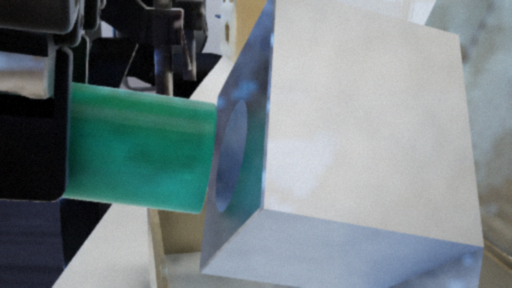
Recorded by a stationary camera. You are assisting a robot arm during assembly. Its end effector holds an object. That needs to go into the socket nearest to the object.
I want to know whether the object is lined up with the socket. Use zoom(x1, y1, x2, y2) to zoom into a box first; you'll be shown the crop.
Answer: zoom(80, 48, 320, 288)
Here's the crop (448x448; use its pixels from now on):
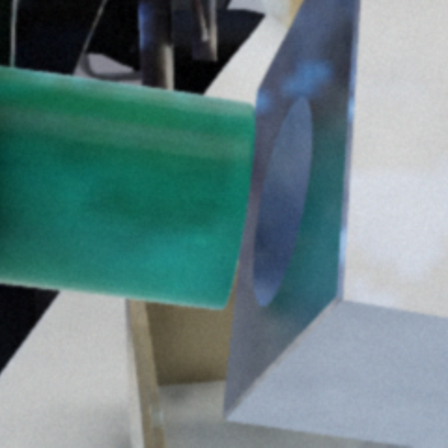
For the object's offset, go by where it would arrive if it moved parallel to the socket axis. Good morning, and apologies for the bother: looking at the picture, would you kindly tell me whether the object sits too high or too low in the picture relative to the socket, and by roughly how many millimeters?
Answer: Too low, by 2 mm
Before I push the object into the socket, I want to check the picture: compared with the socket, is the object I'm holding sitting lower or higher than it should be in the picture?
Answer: lower
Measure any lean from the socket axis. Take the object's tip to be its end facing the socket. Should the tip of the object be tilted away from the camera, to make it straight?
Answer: Yes
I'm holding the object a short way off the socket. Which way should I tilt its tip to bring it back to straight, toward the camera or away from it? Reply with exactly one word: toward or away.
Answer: away
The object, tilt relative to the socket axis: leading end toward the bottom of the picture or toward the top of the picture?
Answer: Up
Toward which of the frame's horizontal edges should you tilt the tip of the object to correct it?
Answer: Toward the bottom edge
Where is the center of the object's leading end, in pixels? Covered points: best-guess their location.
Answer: [238, 206]
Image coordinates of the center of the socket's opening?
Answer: [280, 201]
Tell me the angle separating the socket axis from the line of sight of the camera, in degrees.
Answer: 78°
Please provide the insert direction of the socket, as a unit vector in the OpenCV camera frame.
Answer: [0.95, 0.19, 0.25]
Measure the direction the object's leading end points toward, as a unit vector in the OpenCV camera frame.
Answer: [0.98, 0.14, 0.16]
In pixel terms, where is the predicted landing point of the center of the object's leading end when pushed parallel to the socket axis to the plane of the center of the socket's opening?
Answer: [279, 214]
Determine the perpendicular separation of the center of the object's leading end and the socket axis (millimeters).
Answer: 2 mm
